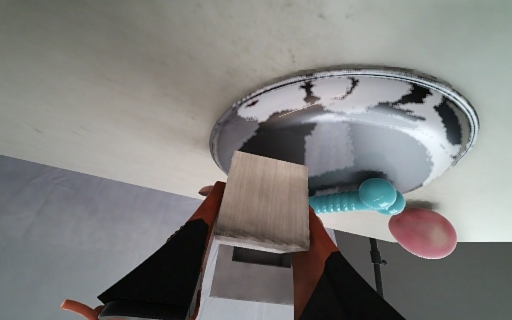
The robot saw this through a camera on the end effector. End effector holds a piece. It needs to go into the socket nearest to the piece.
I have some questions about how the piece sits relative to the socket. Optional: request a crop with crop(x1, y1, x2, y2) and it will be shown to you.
crop(150, 130, 310, 290)
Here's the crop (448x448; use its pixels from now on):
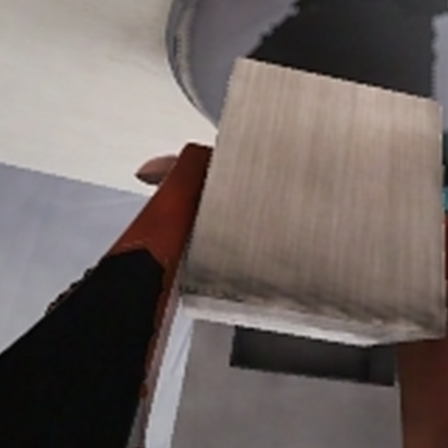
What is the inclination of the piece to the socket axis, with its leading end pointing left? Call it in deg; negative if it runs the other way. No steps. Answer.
1
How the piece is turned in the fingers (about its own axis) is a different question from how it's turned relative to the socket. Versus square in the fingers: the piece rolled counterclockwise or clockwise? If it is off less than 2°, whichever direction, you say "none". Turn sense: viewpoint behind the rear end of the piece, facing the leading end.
none
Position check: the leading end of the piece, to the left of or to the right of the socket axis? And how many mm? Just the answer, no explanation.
Left, 16 mm
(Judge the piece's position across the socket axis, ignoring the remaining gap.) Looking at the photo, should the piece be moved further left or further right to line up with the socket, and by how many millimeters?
Further right, 16 mm
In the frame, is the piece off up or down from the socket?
up
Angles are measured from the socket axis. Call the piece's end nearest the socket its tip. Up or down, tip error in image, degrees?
Down 3°
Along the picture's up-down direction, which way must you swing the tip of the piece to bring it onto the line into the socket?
Upward
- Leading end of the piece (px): [287, 235]
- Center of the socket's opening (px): [320, 285]
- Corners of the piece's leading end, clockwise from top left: [221, 140], [373, 171], [364, 346], [180, 315]
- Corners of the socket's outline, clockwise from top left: [255, 195], [396, 218], [393, 387], [228, 366]
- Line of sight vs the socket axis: 14°
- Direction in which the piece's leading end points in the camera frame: [-0.19, 0.49, 0.85]
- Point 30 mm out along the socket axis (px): [344, 276]
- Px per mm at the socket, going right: 3.0
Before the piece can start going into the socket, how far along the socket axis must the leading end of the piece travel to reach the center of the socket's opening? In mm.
Unclear when looking along the axis: about 20 to 38 mm. A look from the side would help.
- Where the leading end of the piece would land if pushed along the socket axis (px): [274, 250]
